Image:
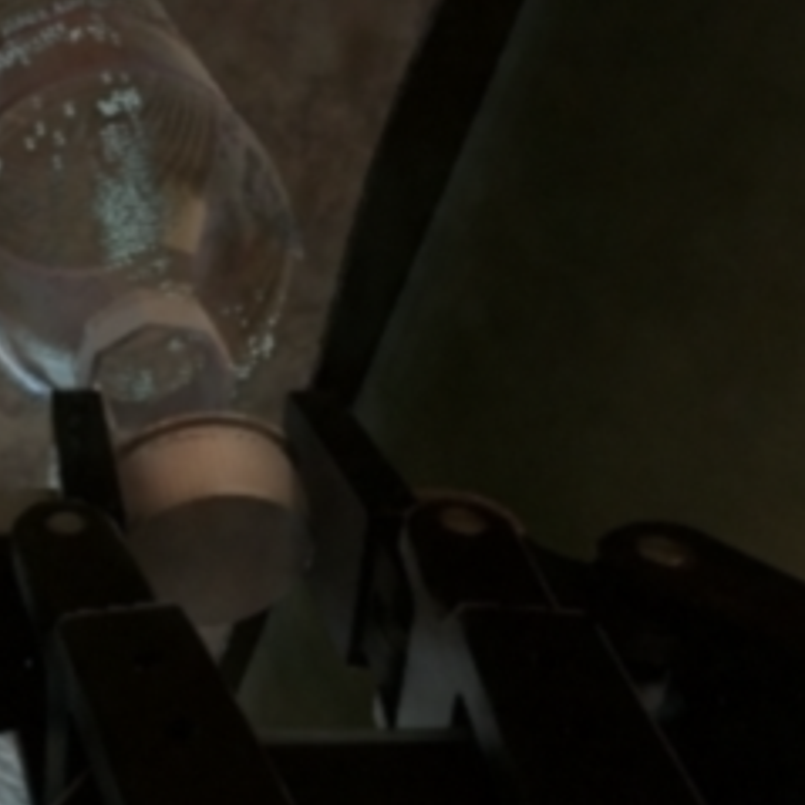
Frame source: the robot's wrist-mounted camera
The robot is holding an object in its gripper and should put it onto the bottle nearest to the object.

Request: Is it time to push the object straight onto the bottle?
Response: No. Swing the object's rear end 7° toward the viewer, pivoting on its leading end. Move the object 1 mm to the left. Then guide it straight on.
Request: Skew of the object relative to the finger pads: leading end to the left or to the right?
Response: left
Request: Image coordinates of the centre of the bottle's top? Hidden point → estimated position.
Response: [157, 388]
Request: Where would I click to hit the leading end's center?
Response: [194, 490]
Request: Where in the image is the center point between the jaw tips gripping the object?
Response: [187, 454]
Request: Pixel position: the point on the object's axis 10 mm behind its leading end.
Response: [209, 543]
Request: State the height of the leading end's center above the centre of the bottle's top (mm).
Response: 27
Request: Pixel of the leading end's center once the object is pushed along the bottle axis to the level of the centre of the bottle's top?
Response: [161, 385]
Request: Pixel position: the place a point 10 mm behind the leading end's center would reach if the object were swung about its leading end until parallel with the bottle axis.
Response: [208, 537]
